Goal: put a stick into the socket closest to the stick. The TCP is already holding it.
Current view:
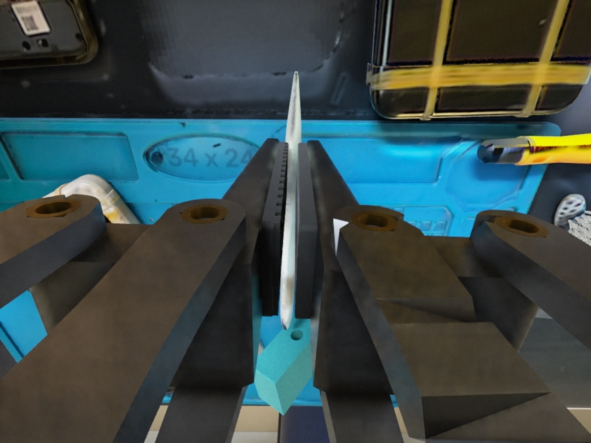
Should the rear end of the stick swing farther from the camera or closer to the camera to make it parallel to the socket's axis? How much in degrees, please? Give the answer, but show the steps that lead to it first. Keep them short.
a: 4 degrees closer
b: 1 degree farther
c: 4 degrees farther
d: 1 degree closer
If it were straight, the stick would be seen about 41° from end-on
It's seen about 37° from end-on
Its rear end leans 41 - 37 = 4° closer to the camera, so its leading end points farther from the camera
Answer: c
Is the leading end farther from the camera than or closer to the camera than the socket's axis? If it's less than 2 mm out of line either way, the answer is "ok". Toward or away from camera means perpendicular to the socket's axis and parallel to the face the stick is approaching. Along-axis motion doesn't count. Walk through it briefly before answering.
Leading end at (285, 328), socket at (296, 335)
Gap along the axis ≈ 8.2 mm
Pushed straight in, it lands at (287, 338)
Its miss has a component of 1.7 px closer to the camera
Scale that way ≈ 1.57 px/mm
Offset = 1.7 / 1.57 = 1.1 mm
Answer: ok
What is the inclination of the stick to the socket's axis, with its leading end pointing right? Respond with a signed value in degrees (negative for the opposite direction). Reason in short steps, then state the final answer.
Leading end at (285, 328)
50 mm back along its center line: (288, 252)
If it were straight, that would be at (269, 250)
The difference has a component of 18.6 px right
At about 2.36 px/mm, that's 18.6 / 2.36 = 7.9 mm
Its rear end leans asin(7.9 / 50) = 9° that way, so its leading end points left
Answer: -9
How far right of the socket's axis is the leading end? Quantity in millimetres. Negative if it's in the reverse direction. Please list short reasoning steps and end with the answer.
Leading end at (285, 328), socket at (296, 335)
Gap along the axis ≈ 8.2 mm
Pushed straight in, it lands at (287, 338)
Its miss has a component of 9.5 px left
Scale that way ≈ 1.92 px/mm
Offset = 9.5 / 1.92 = 4.9 mm
Answer: -4.9
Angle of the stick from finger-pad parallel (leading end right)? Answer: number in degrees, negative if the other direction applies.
0
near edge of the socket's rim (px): (297, 340)
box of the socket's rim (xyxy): [290, 330, 303, 340]
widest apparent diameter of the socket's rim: 13 px
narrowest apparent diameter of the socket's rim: 10 px
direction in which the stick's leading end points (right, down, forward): [-0.04, 0.82, 0.57]
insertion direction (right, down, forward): [0.12, 0.84, 0.53]
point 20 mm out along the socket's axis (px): (291, 308)
